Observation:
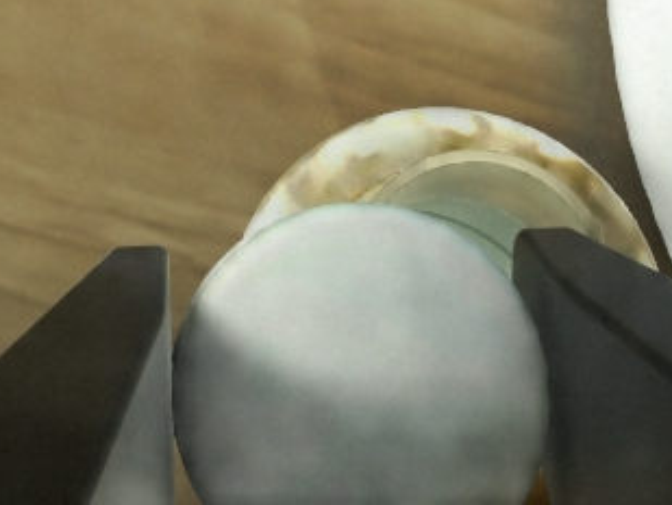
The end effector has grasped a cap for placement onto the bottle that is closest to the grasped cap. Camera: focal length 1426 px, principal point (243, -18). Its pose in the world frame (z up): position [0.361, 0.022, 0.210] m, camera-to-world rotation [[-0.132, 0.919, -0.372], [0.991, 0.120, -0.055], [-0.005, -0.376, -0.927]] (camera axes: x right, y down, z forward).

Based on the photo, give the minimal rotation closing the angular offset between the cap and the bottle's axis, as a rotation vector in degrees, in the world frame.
[3, -9, 0]

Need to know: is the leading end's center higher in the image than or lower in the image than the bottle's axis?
lower

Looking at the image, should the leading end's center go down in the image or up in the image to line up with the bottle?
up

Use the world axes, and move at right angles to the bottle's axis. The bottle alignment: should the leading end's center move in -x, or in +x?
-x

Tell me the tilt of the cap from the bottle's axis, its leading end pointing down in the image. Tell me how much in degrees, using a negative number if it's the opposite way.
-10

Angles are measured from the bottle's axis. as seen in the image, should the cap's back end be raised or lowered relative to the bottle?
it should be raised.

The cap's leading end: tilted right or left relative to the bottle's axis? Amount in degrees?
left, 1 deg

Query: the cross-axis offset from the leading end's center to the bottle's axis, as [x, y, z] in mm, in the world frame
[-10.3, 10.0, 0.0]

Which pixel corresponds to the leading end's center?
(347, 386)

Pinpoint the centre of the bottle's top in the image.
(481, 278)

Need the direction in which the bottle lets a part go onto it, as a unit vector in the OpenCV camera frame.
[0.01, 0.38, 0.93]

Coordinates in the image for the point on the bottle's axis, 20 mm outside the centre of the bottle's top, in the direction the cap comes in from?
(525, 224)

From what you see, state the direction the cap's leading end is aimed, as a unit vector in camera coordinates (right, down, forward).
[-0.02, 0.21, 0.98]

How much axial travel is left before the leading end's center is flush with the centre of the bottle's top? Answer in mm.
Can't tell exactly from nearly end-on: probably 1 to 14 mm. A side view would settle it.

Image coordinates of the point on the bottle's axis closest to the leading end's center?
(488, 269)

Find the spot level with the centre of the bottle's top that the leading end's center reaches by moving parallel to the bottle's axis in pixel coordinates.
(345, 391)

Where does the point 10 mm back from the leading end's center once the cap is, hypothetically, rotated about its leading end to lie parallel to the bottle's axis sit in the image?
(356, 370)
